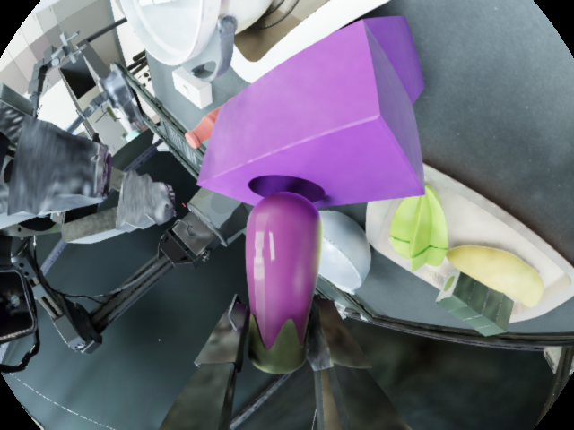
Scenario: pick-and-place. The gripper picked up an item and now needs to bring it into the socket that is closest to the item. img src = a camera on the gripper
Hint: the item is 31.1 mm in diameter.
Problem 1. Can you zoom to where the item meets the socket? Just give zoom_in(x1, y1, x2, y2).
zoom_in(200, 60, 540, 400)
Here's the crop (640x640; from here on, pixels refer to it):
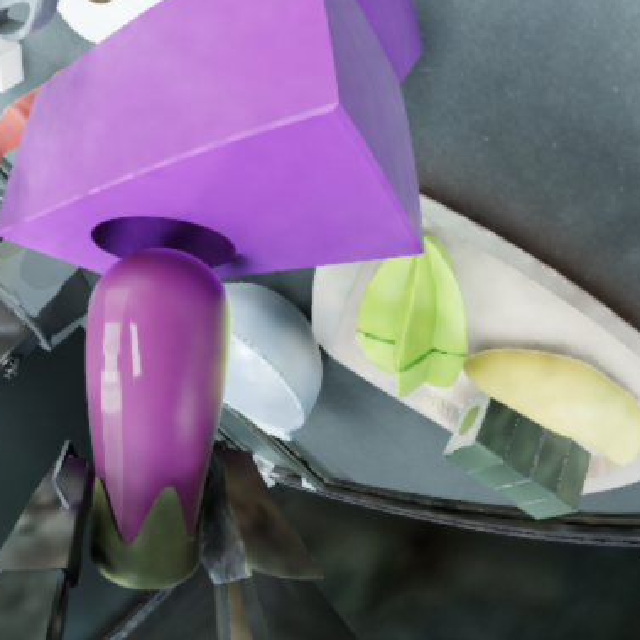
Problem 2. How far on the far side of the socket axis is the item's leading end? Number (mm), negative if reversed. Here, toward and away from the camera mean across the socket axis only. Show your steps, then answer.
Leading end at (163, 251), socket at (163, 246)
Gap along the axis ≈ 2.8 mm
Pushed straight in, it lands at (165, 240)
Its miss has a component of 6.5 px closer to the camera
Scale that way ≈ 1.48 px/mm
Offset = 6.5 / 1.48 = 4.4 mm
Answer: -4.4
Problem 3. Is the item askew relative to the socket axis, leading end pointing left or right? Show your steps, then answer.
Leading end at (163, 251)
50 mm back along its center line: (150, 479)
If it were straight, that would be at (134, 477)
The difference has a component of 16.3 px right
At about 4.76 px/mm, that's 16.3 / 4.76 = 3.4 mm
Its back end leans asin(3.4 / 50) = 4° that way, so its leading end points left
Answer: Left
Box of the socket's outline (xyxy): [90, 216, 235, 269]
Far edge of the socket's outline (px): (160, 267)
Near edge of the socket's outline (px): (166, 217)
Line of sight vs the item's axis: 71°
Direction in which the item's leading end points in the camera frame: [0.06, -0.97, 0.24]
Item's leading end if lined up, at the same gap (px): (161, 257)
